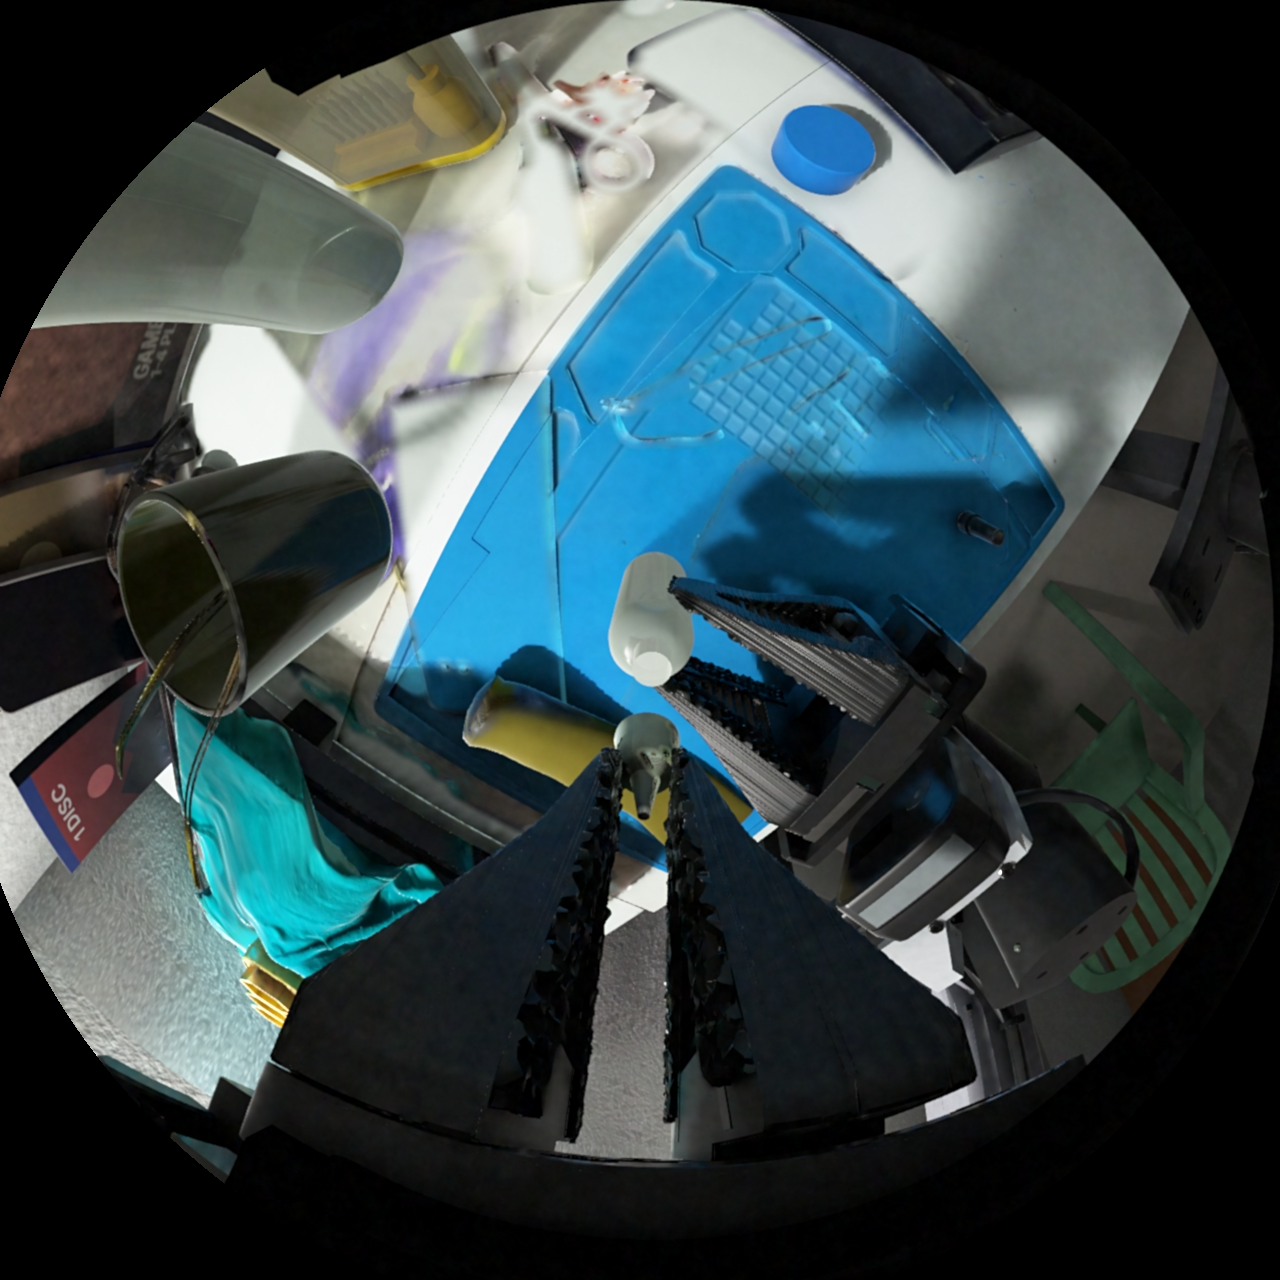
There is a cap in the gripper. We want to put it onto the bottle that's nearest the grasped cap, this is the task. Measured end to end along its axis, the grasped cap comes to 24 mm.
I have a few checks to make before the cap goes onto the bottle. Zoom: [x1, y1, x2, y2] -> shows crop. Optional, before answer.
[550, 610, 850, 910]
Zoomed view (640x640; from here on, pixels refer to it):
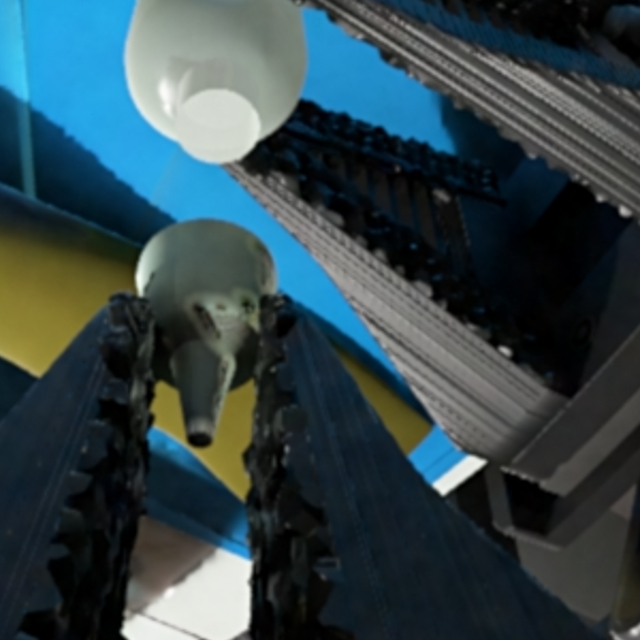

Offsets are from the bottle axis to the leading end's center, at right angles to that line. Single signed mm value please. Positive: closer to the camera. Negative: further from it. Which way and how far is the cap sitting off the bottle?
-2.9

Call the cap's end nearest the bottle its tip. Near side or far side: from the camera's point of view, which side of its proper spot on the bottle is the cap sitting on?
Far side

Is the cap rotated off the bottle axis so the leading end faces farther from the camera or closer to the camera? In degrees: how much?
Closer, 1 deg

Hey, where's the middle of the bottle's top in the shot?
(217, 127)

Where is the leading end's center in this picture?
(207, 273)

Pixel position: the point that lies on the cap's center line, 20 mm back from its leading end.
(200, 409)

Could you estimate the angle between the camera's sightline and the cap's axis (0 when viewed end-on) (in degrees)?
39 deg

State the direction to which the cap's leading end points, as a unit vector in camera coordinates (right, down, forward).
[0.05, -0.45, 0.89]

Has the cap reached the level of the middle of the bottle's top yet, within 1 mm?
No

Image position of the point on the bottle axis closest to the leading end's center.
(211, 252)

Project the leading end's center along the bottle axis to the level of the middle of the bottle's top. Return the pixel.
(214, 146)

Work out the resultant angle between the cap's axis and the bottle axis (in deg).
1 deg
